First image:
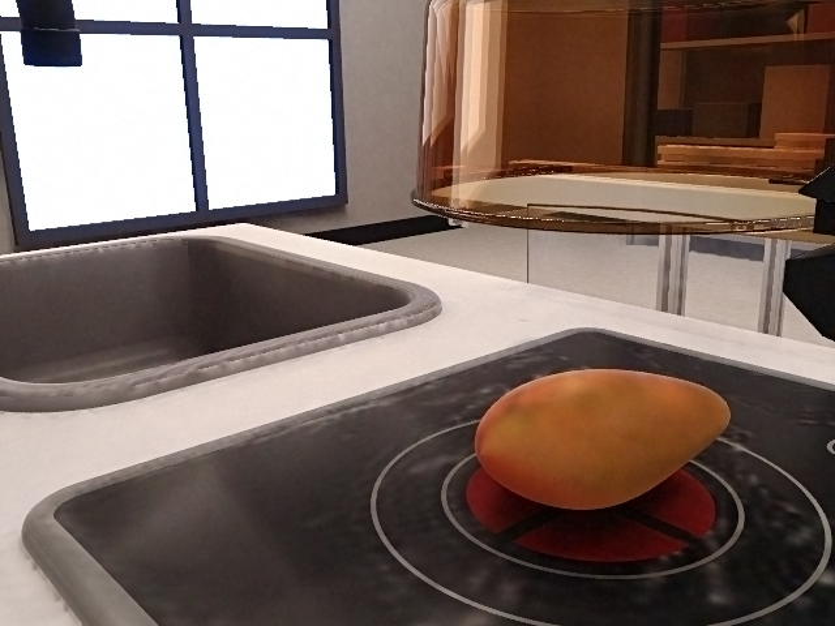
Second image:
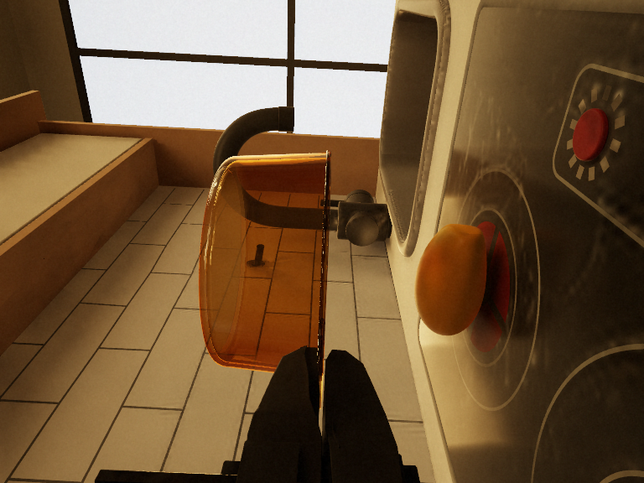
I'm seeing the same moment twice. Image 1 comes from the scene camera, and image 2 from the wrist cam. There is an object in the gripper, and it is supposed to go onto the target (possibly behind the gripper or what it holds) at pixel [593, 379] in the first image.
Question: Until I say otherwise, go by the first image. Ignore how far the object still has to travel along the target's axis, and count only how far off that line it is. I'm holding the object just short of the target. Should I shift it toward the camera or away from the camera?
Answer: I should shift it toward the camera.
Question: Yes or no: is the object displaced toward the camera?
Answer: No
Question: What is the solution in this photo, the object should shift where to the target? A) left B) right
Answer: A
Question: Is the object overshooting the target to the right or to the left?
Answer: right
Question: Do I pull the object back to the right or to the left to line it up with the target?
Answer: left
